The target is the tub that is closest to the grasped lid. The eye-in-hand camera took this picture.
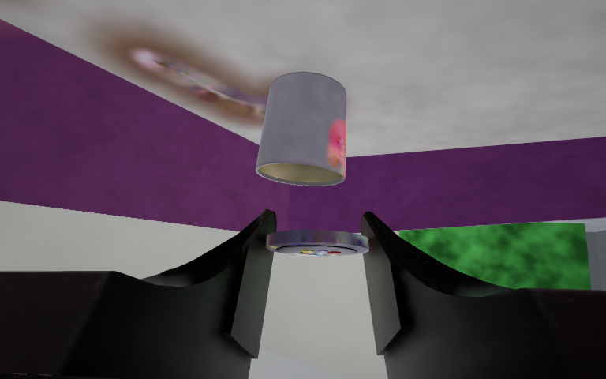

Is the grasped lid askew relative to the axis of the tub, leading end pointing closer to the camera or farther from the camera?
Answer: farther
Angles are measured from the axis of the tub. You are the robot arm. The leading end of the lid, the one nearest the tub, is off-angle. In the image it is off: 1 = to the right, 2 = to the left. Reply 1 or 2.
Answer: 2
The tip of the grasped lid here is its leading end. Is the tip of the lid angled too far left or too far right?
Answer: Too far left
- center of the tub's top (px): (300, 176)
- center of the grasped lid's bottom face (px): (316, 239)
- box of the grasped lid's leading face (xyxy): [266, 229, 368, 246]
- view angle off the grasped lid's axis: 81°
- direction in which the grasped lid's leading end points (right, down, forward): [0.03, -0.94, 0.33]
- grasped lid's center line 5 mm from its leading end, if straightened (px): (315, 250)
